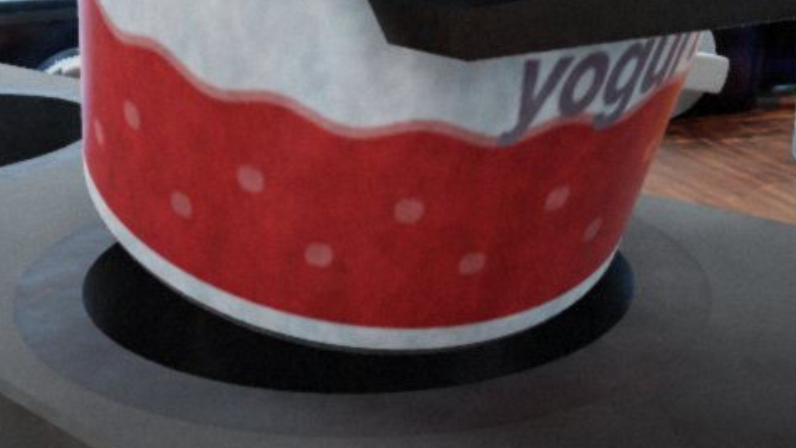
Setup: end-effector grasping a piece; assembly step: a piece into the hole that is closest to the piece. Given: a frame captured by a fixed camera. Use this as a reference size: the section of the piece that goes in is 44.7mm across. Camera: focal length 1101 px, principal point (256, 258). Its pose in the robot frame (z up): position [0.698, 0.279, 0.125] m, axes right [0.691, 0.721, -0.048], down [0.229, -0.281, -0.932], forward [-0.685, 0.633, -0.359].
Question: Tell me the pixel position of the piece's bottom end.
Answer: (351, 169)
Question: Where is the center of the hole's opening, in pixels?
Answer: (352, 266)
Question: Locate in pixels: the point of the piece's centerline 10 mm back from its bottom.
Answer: (369, 65)
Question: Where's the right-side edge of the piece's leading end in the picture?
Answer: (613, 196)
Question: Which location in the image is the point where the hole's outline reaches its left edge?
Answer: (88, 270)
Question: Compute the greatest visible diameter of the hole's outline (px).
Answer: 551
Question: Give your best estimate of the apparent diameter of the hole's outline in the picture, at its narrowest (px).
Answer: 208
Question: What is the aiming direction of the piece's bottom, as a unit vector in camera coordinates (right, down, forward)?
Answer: [-0.08, 0.75, 0.65]
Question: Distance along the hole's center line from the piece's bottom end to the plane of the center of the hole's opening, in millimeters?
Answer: 8.4 mm
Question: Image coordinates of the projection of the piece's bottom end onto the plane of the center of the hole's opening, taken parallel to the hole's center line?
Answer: (352, 263)
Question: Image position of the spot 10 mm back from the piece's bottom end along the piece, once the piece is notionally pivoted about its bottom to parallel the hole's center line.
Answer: (349, 49)
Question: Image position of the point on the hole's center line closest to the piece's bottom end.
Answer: (350, 171)
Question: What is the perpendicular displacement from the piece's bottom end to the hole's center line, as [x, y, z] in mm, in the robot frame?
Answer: [0.3, -0.4, 0.0]
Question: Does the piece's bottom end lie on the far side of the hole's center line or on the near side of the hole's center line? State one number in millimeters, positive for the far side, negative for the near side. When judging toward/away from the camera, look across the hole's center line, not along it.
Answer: +0.5
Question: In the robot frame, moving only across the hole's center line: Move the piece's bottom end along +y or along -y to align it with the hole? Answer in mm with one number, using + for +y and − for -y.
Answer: -0.4
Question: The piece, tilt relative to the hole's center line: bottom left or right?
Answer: left
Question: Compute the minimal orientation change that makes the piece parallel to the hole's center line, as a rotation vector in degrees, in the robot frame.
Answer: [-8, -19, 0]
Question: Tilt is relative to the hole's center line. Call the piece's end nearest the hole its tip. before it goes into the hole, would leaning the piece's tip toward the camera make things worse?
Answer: no
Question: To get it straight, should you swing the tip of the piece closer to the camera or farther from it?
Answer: closer
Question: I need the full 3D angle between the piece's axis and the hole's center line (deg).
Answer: 21
